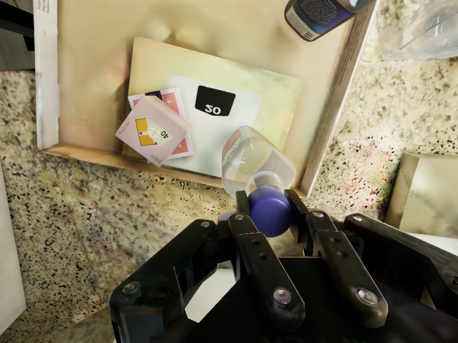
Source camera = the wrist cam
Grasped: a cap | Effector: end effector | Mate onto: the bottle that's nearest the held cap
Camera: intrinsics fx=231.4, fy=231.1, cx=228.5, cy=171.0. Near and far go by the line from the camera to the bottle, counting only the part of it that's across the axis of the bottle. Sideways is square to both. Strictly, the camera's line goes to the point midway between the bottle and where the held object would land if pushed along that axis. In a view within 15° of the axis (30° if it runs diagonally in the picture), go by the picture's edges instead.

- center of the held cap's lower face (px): (265, 204)
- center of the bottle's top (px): (268, 198)
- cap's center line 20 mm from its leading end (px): (270, 217)
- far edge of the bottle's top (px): (273, 211)
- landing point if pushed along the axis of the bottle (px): (262, 198)
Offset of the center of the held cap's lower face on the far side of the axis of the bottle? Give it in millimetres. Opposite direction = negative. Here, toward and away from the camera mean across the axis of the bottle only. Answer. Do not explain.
-2.3
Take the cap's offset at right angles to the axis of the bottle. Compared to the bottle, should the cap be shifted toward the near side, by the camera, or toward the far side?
Toward the far side, 2.3 mm.
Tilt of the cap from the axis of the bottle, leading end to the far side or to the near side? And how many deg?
far side, 2 degrees
